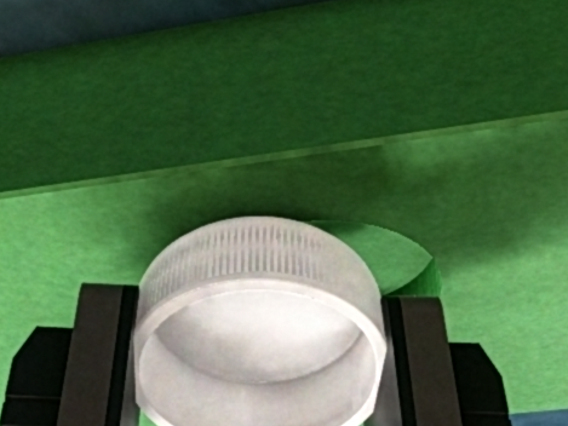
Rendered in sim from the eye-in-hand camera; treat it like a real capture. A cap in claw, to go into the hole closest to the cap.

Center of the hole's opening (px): (322, 291)
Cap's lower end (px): (258, 301)
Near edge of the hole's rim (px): (325, 220)
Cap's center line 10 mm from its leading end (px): (258, 357)
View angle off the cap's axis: 44 degrees
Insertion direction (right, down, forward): [0.01, -0.87, 0.50]
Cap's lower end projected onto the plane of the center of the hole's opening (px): (258, 261)
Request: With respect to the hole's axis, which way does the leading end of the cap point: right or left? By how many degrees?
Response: 1 degree left
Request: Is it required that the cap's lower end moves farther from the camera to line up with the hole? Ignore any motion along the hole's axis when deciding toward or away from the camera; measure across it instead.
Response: Yes
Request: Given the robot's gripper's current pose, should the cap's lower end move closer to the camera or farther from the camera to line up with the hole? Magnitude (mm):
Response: 7.5 mm farther
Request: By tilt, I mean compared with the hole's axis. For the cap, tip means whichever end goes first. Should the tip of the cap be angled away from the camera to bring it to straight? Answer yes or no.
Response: no
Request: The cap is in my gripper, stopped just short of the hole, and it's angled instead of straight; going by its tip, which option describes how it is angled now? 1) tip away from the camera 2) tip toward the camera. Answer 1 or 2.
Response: 1
